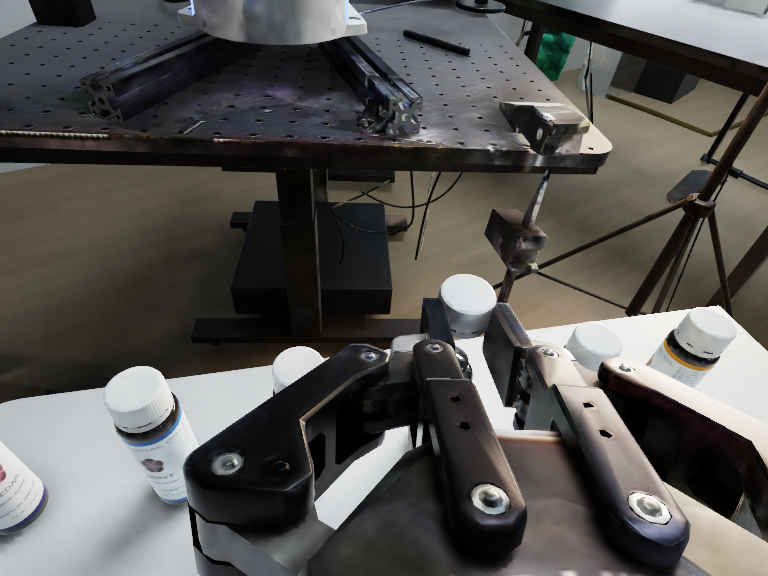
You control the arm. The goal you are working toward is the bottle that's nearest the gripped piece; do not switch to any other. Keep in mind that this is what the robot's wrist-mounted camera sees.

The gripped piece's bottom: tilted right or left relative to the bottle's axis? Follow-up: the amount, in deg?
1 degree left

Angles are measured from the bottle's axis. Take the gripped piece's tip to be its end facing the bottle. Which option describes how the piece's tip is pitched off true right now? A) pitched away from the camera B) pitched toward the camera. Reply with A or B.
A

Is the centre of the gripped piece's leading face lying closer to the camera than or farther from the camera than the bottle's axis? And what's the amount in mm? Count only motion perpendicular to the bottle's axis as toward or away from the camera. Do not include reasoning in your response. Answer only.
2 mm closer

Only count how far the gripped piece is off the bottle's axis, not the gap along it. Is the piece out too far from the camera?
No

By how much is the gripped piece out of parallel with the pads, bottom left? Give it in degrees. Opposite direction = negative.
+1
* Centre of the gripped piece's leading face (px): [461, 317]
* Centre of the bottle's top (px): [450, 358]
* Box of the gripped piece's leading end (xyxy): [434, 296, 489, 339]
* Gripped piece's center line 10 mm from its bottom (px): [466, 300]
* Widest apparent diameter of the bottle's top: 38 px
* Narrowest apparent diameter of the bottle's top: 28 px
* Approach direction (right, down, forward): [-0.06, 0.73, 0.68]
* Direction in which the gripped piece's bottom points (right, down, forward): [-0.05, 0.68, 0.73]

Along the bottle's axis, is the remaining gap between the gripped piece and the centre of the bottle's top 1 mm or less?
No
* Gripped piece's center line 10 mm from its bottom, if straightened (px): [466, 298]
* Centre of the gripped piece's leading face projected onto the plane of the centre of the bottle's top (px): [449, 362]
